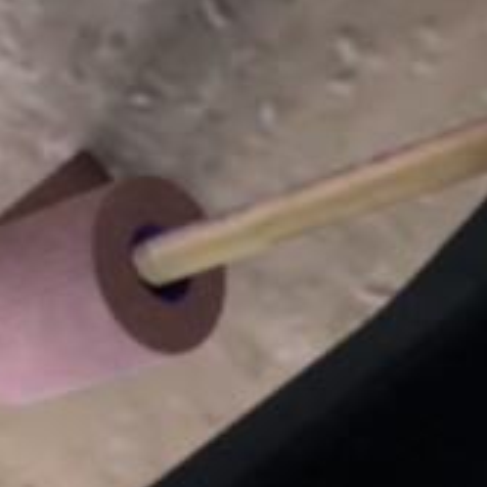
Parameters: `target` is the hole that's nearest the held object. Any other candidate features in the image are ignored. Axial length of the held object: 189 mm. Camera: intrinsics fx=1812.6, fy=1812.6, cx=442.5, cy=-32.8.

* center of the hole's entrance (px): [161, 263]
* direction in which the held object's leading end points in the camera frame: [-0.78, 0.33, 0.53]
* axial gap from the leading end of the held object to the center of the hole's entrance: 1.1 mm
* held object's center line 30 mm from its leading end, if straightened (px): [415, 169]
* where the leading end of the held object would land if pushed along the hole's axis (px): [140, 266]

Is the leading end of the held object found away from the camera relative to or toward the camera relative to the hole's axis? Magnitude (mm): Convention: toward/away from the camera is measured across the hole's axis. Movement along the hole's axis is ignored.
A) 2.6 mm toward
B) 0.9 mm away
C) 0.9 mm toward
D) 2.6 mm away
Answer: A

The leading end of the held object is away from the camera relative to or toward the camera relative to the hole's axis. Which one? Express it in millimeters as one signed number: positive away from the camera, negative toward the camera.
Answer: -2.6
